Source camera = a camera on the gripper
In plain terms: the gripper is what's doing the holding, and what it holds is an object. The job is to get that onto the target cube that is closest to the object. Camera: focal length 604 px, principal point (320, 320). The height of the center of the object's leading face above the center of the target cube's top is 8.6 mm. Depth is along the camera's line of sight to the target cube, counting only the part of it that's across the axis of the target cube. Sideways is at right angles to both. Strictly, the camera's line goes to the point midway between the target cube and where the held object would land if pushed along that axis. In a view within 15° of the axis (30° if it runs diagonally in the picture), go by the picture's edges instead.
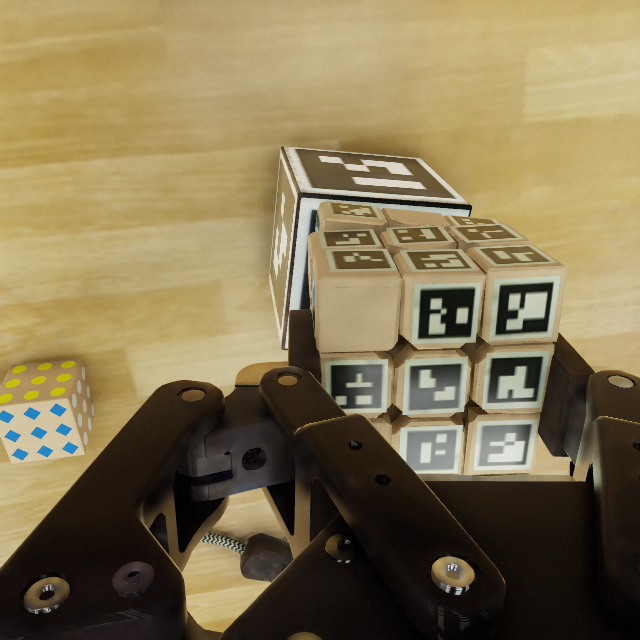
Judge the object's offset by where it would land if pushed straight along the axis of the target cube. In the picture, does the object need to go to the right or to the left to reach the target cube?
It needs to go to the left.

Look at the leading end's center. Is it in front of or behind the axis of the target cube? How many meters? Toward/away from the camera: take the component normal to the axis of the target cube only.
behind, 0.0036 m

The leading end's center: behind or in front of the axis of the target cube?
behind

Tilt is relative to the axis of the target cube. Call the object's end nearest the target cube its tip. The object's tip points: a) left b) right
b

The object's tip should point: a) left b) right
a

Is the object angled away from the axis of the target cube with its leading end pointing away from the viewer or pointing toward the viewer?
away

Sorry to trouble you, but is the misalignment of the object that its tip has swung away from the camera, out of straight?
Yes

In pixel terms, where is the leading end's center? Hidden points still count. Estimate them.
(397, 295)

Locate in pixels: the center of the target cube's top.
(373, 281)

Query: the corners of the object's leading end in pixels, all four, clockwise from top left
(318, 198), (505, 218), (465, 378), (300, 364)

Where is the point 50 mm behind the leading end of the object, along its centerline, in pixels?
(425, 373)

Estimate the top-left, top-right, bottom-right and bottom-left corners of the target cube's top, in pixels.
(297, 192), (474, 205), (435, 355), (280, 351)

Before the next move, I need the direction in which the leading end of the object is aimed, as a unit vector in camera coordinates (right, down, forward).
[-0.02, -0.42, 0.91]

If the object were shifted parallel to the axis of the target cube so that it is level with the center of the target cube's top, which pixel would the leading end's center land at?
(390, 283)

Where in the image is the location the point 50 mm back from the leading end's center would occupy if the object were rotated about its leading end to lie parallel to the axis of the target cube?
(449, 387)

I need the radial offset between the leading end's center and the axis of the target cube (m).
0.0060 m
